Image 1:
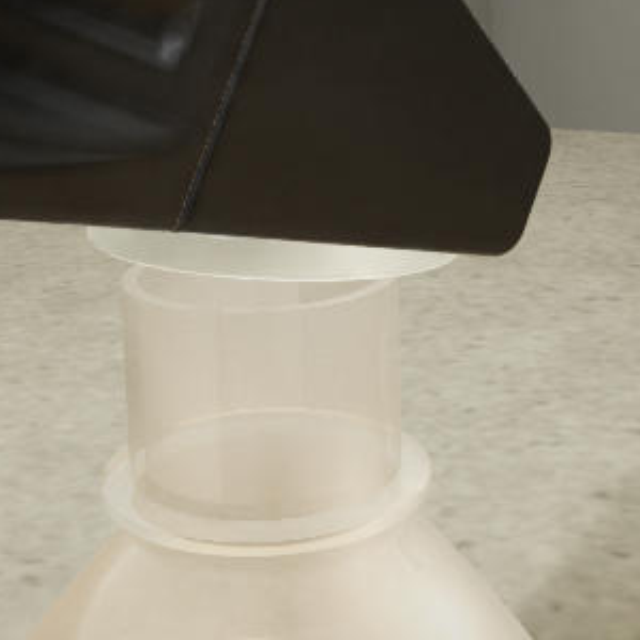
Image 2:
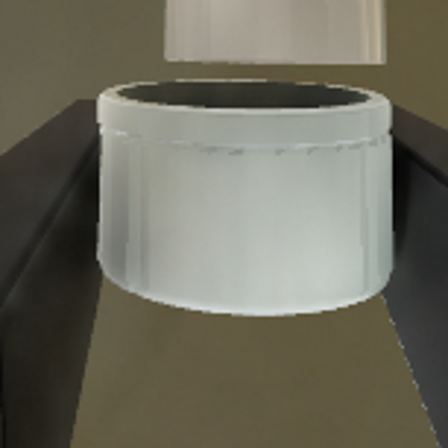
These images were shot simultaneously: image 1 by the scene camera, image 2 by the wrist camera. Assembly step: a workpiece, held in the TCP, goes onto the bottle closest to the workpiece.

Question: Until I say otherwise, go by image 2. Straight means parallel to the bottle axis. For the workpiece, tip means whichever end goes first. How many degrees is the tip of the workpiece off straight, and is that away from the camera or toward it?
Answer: 6°, toward the camera
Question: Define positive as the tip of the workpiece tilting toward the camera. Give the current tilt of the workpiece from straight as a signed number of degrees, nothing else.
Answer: 6
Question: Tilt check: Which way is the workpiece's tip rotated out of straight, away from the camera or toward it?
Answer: The tip is rotated 6° toward the camera.
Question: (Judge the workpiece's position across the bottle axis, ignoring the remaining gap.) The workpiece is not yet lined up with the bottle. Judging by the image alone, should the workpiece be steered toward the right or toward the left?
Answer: Toward the right
